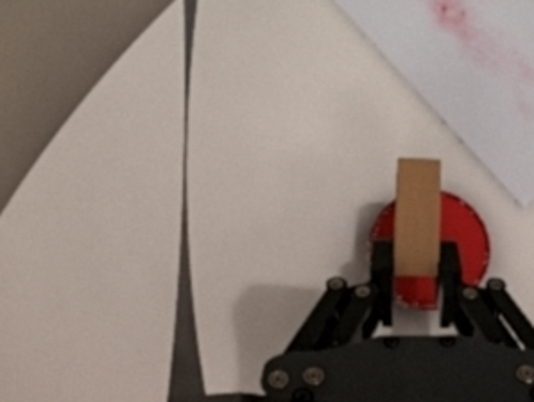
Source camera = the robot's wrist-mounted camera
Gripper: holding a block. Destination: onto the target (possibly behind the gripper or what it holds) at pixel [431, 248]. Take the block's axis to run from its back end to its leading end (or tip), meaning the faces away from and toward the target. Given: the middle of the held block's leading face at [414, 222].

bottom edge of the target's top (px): [431, 310]
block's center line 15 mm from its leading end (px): [415, 219]
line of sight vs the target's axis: 11.2°
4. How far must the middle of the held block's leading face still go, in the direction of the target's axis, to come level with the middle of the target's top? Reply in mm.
Unclear from nearly end-on: about 31 to 56 mm. A side view would help.
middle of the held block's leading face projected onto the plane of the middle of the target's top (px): [404, 232]
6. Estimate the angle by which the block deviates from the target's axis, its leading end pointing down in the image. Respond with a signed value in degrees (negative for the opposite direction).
-3.5
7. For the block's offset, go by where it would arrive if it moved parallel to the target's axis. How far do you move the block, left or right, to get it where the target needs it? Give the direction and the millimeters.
14.2 mm right
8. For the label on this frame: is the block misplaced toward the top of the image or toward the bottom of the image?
Top
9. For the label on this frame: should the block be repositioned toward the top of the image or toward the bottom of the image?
Bottom
